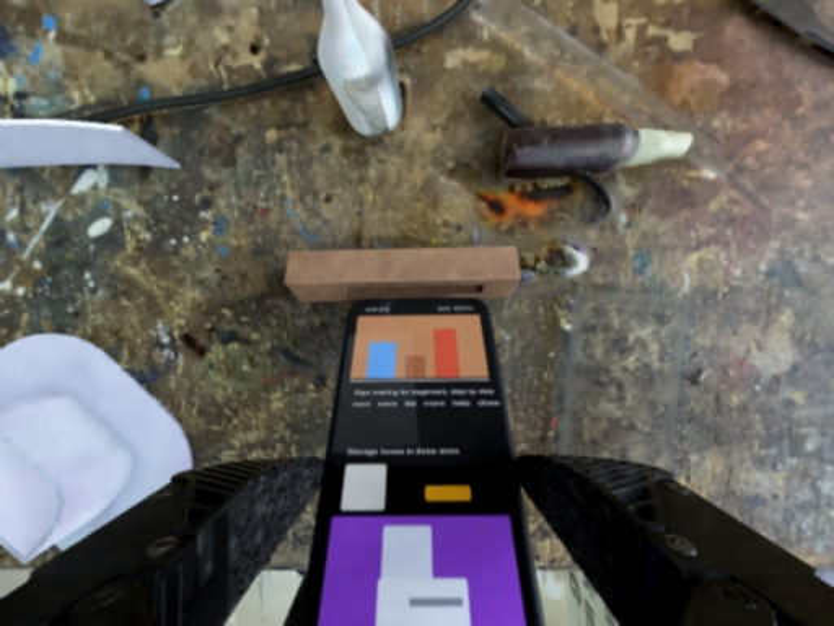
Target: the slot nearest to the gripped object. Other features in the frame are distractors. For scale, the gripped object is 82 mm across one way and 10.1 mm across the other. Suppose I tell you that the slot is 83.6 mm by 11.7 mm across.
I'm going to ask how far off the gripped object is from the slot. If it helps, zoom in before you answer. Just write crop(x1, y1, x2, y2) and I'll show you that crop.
crop(200, 126, 700, 626)
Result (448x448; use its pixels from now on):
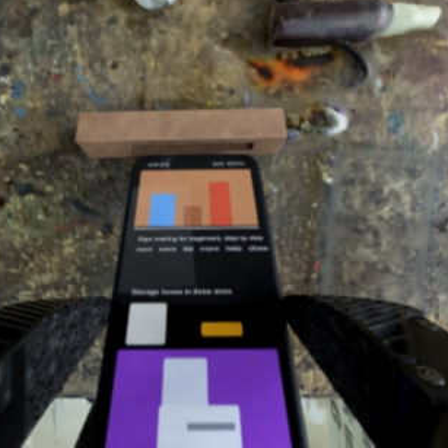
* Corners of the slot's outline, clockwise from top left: (128, 145), (254, 142), (251, 150), (132, 152)
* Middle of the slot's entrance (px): (191, 147)
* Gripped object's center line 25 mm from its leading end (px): (195, 190)

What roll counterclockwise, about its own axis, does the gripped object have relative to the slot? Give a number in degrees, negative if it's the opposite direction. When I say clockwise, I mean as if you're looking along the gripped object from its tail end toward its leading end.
-0.4
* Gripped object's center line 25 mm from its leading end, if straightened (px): (196, 193)

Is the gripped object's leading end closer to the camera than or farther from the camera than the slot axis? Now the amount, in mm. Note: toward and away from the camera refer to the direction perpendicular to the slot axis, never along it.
Hard to tell from this view: somewhere between 3.0 mm closer and 7.0 mm farther. I'd look again from closer, or from another side.
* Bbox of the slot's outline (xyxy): [128, 142, 254, 152]

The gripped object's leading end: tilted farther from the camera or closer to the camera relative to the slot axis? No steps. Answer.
Farther

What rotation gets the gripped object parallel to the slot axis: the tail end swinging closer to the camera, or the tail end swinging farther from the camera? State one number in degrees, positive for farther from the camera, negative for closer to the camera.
12.5
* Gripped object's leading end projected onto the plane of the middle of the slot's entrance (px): (195, 147)
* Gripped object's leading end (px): (195, 157)
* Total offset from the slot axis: 2.6 mm
